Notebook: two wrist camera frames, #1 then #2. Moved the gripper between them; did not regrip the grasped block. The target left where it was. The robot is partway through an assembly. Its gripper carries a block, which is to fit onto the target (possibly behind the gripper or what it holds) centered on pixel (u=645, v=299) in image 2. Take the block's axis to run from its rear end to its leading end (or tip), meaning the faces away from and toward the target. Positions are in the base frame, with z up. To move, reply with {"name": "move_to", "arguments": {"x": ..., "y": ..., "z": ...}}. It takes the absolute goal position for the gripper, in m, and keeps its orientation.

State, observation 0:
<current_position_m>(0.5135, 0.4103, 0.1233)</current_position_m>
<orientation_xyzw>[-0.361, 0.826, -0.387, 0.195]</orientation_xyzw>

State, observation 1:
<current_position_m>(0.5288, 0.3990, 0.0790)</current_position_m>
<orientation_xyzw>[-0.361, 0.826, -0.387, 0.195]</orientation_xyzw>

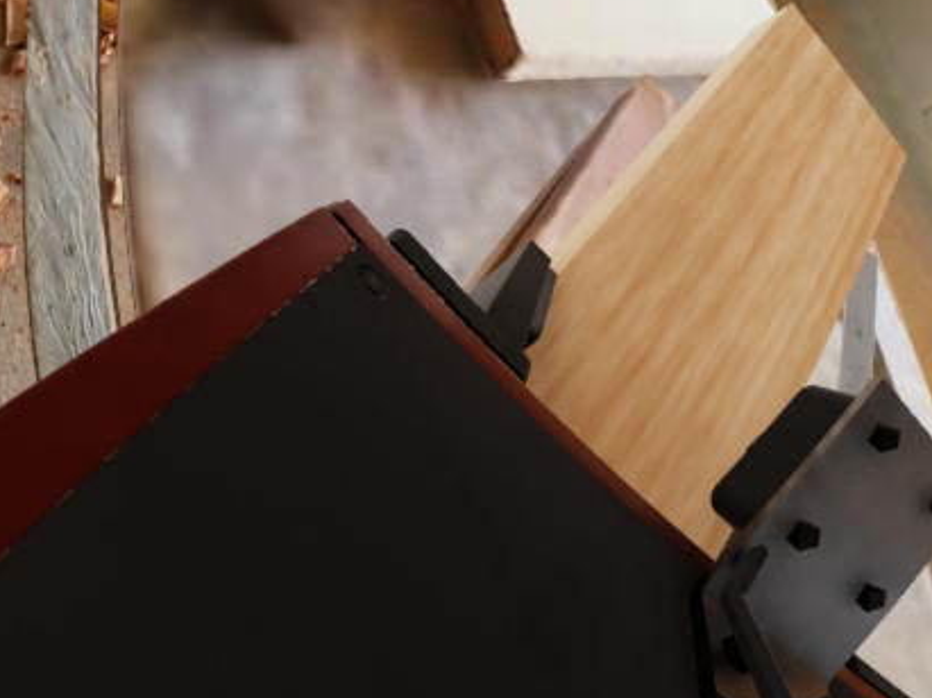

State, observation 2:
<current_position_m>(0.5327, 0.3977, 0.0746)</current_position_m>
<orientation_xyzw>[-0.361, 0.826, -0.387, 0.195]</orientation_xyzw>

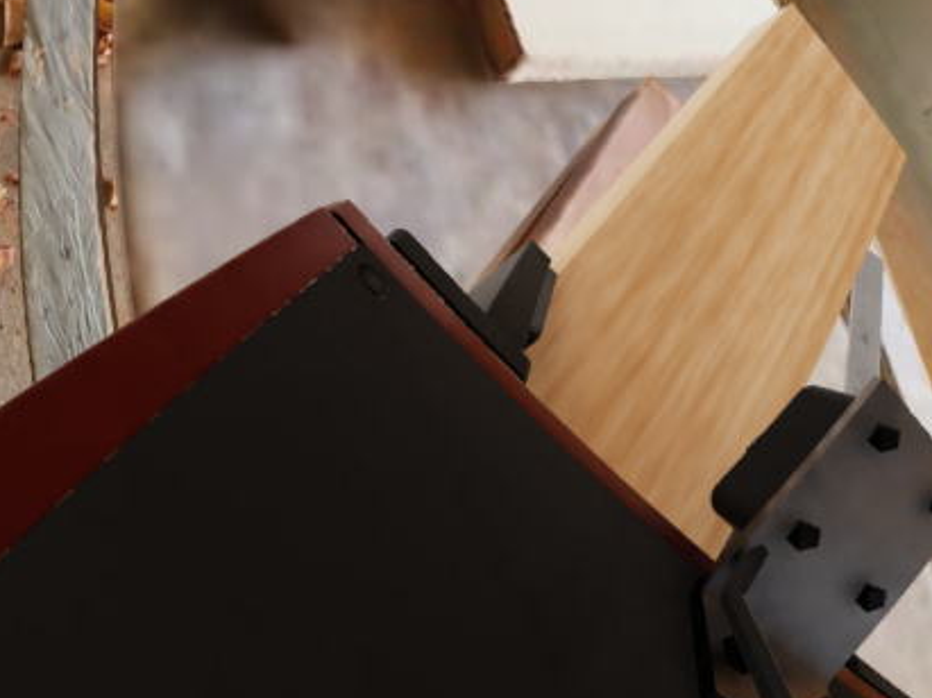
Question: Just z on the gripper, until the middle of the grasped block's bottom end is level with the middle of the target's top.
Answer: {"name": "move_to", "arguments": {"x": 0.5327, "y": 0.3977, "z": 0.0455}}

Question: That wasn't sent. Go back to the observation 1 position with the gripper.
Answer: {"name": "move_to", "arguments": {"x": 0.5288, "y": 0.3990, "z": 0.0790}}
